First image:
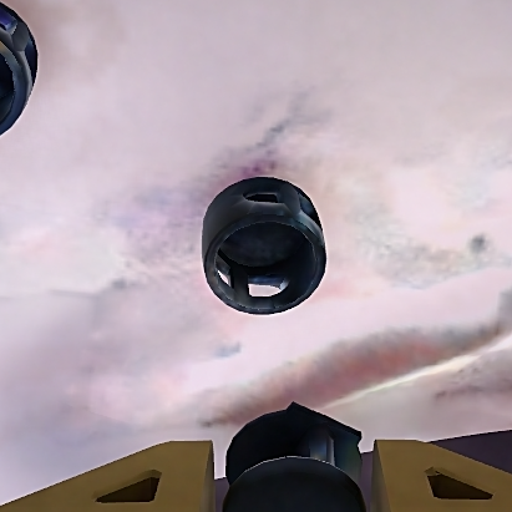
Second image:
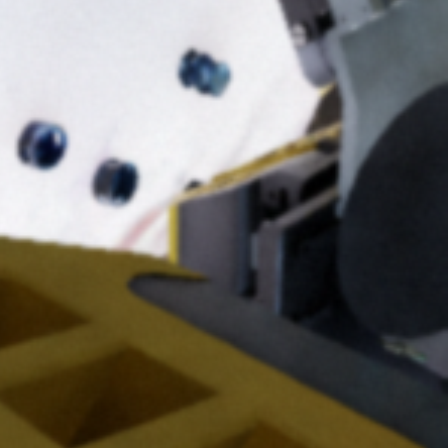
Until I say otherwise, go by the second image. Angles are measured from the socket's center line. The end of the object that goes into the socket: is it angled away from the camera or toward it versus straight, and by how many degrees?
Away from the camera, 5°
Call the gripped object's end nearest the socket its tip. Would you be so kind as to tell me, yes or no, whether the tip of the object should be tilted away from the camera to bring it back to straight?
No
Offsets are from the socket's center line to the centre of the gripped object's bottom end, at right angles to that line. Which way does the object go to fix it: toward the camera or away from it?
Away from the camera, 1 mm.
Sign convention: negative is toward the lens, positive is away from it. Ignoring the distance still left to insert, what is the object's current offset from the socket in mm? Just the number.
-1
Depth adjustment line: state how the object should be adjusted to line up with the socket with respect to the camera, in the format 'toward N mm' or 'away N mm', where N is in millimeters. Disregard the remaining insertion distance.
away 1 mm
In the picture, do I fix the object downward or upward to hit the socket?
Fix it downward in the picture.
